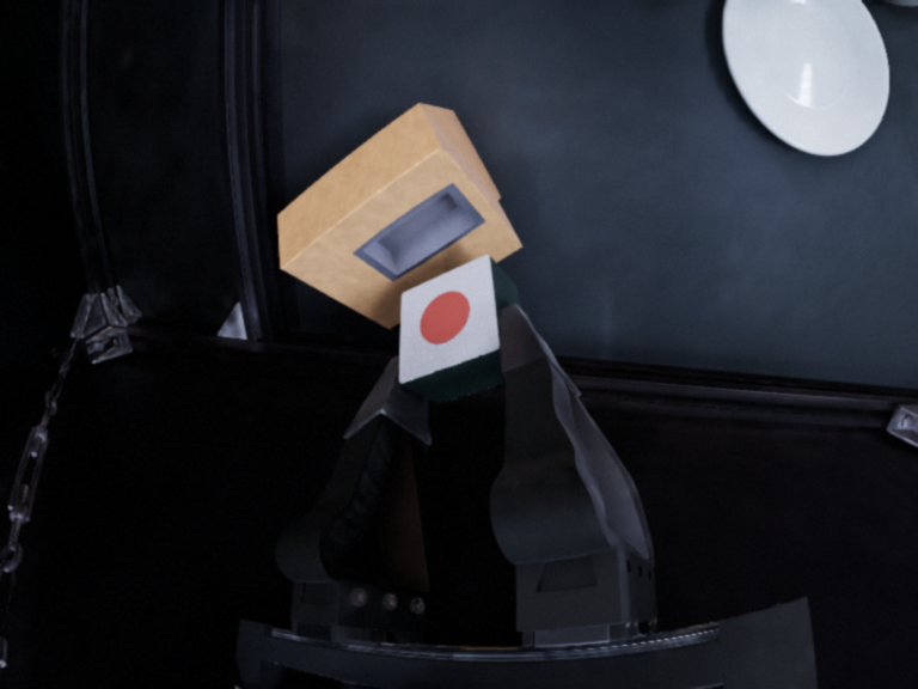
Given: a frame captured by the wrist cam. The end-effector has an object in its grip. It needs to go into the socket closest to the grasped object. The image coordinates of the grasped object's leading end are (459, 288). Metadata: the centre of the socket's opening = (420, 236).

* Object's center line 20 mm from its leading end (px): (462, 336)
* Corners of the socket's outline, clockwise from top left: (361, 249), (446, 190), (477, 224), (397, 276)
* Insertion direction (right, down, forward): [-0.29, -0.82, 0.48]
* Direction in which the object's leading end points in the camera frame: [-0.05, -0.85, 0.52]
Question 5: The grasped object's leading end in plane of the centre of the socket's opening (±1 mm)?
No
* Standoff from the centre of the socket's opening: 1.90 cm
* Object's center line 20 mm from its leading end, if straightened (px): (476, 335)
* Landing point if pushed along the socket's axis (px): (444, 250)
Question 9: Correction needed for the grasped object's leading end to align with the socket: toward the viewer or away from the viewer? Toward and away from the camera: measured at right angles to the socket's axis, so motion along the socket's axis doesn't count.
Toward
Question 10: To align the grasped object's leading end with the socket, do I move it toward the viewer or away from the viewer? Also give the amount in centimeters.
Toward, 1.20 cm
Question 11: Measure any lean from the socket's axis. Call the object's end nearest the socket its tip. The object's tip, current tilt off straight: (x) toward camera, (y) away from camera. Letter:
y
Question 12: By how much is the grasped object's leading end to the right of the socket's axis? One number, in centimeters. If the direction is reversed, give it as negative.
0.64
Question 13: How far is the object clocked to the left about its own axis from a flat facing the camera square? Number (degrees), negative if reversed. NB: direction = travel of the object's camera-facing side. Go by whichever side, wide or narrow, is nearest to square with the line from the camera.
30
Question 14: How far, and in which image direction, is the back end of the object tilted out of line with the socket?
14° to the left
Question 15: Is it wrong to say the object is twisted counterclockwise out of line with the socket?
No
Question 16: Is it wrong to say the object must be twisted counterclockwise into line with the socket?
Yes
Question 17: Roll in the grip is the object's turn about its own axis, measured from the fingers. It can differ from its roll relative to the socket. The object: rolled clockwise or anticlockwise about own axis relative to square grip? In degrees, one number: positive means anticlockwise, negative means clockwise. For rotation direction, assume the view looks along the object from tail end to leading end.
0
